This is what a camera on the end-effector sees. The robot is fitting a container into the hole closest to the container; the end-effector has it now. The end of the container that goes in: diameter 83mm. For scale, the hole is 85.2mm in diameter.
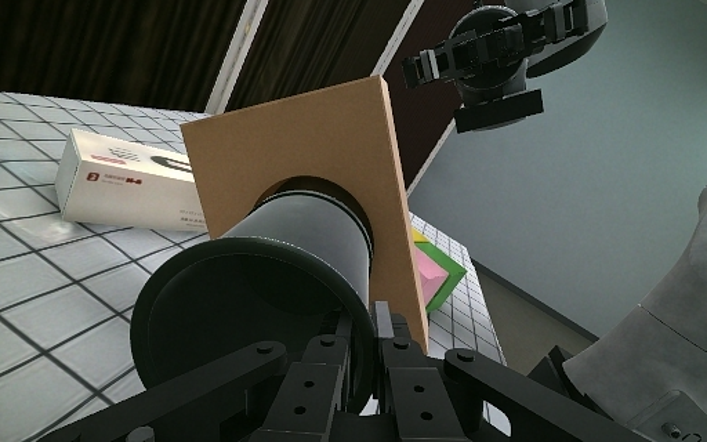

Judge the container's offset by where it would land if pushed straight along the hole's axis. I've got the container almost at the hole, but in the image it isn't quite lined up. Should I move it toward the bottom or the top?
top
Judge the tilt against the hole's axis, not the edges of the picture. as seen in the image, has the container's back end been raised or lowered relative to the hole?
it's been lowered.
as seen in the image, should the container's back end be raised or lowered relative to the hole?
it should be raised.
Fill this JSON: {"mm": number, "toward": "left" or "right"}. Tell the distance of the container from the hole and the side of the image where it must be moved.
{"mm": 1, "toward": "left"}
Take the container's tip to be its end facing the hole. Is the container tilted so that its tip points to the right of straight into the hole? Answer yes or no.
no
